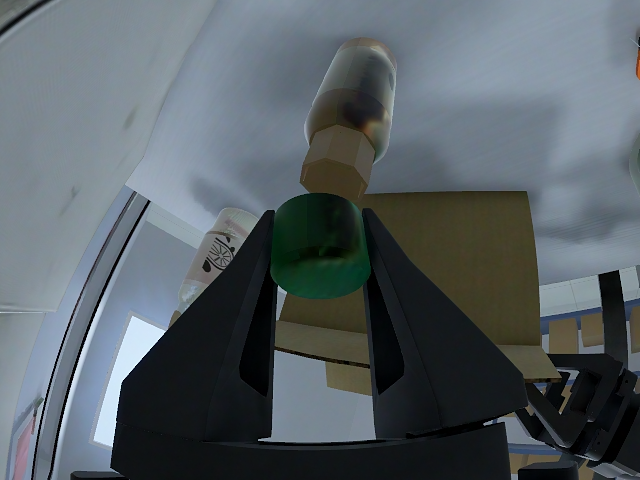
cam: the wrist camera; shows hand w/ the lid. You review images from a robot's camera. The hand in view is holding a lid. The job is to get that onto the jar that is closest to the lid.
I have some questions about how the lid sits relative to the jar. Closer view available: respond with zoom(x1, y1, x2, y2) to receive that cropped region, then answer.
zoom(190, 100, 400, 310)
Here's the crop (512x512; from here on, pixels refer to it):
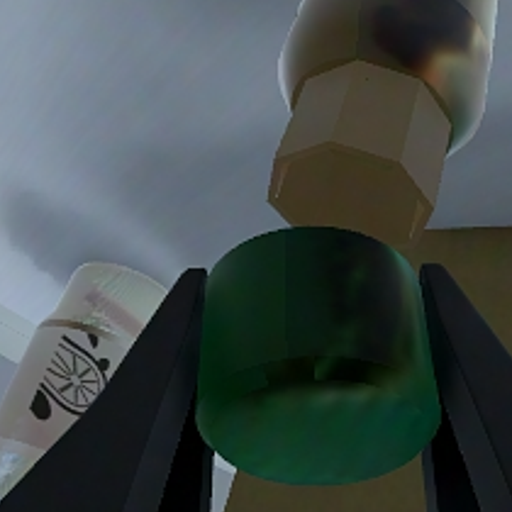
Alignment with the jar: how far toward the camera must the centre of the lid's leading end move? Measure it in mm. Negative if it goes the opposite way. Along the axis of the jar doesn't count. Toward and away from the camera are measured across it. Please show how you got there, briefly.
Leading end at [313, 302], jar at [347, 205]
Gap along the axis ≈ 15.9 mm
Pushed straight on, it lands at [338, 219]
Its miss has a component of 16.0 px away from the camera
Scale that way ≈ 3.91 px/mm
Offset = 16.0 / 3.91 = 4.1 mm
So: +4.1
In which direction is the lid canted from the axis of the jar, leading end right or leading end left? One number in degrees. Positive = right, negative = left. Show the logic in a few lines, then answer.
Leading end at [313, 302]
20 mm back along its center line: [315, 420]
If it were straight, that would be at [276, 425]
The difference has a component of 36.0 px right
At about 7.55 px/mm, that's 36.0 / 7.55 = 4.8 mm
Its rear end leans asin(4.8 / 20) = 14° that way, so its leading end points left
So: -14
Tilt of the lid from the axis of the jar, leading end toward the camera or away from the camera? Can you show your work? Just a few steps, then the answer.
If it were straight, the lid would be seen about 60° from end-on
It's seen about 50° from end-on
Its rear end leans 60 - 50 = 10° toward the camera, so its leading end points away from the camera
So: Away
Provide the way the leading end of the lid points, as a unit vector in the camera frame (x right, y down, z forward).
[-0.02, -0.80, 0.60]
